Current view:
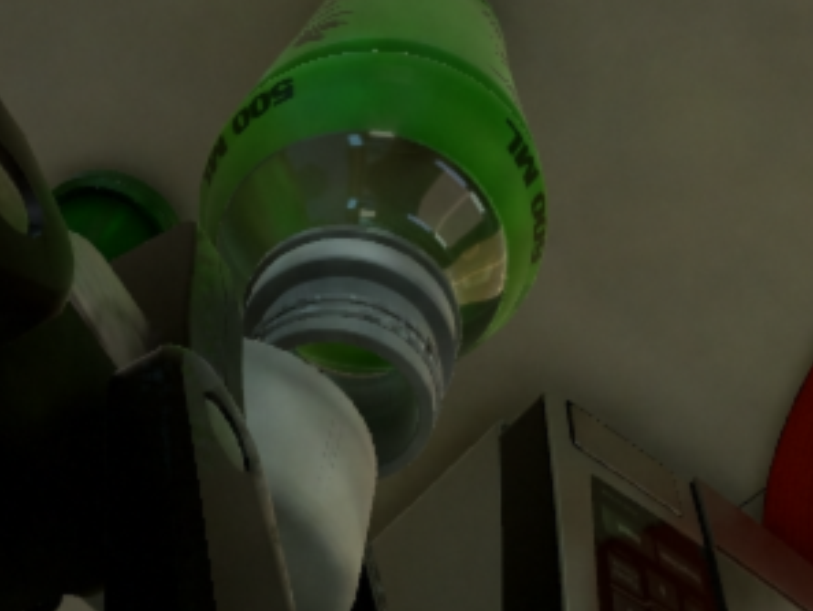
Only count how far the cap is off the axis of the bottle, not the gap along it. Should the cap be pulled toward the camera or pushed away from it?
pushed

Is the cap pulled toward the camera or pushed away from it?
pulled

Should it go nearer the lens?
No

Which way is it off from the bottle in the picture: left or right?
Left
